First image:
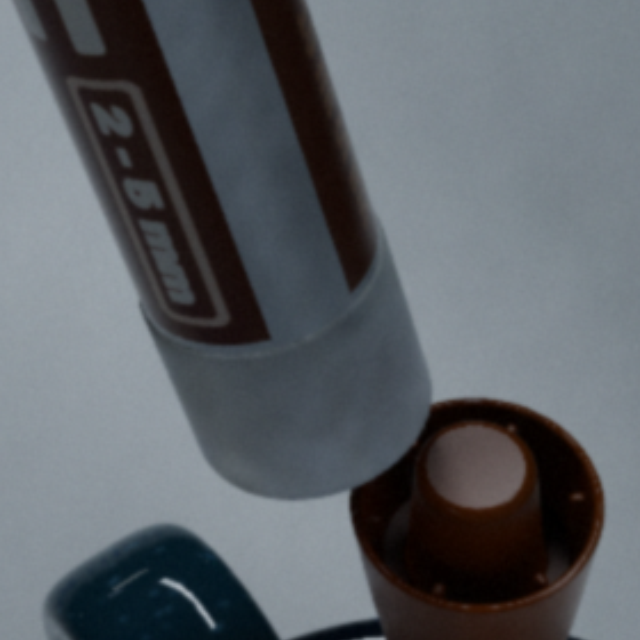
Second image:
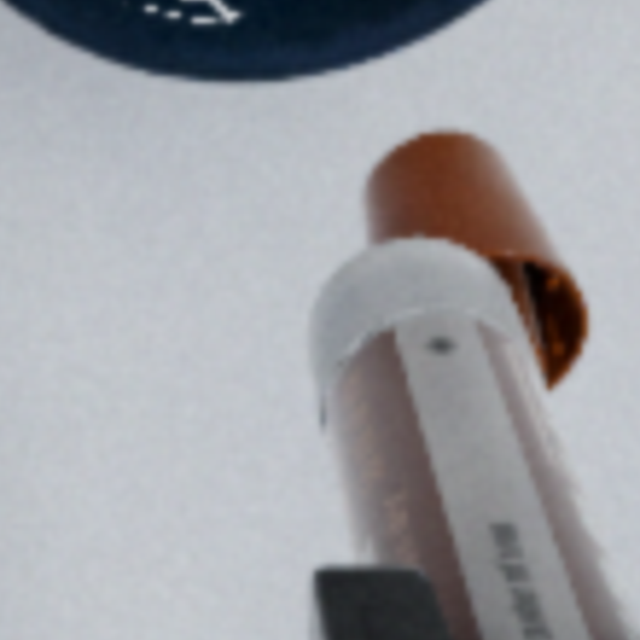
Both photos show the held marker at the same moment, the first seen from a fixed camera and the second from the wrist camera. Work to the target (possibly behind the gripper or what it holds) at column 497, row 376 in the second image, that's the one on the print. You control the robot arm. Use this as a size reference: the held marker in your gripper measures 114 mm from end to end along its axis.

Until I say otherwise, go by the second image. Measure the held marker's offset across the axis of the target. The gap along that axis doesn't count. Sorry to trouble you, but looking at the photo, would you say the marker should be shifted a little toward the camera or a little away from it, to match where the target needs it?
away
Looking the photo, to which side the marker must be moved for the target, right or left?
Right
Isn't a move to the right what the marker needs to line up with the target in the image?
Yes
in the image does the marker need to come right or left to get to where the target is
right
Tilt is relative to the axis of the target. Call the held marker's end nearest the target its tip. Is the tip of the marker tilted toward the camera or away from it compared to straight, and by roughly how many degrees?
Away from the camera, 15°
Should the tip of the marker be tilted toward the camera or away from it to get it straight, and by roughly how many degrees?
Toward the camera, 15°
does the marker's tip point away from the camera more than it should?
yes
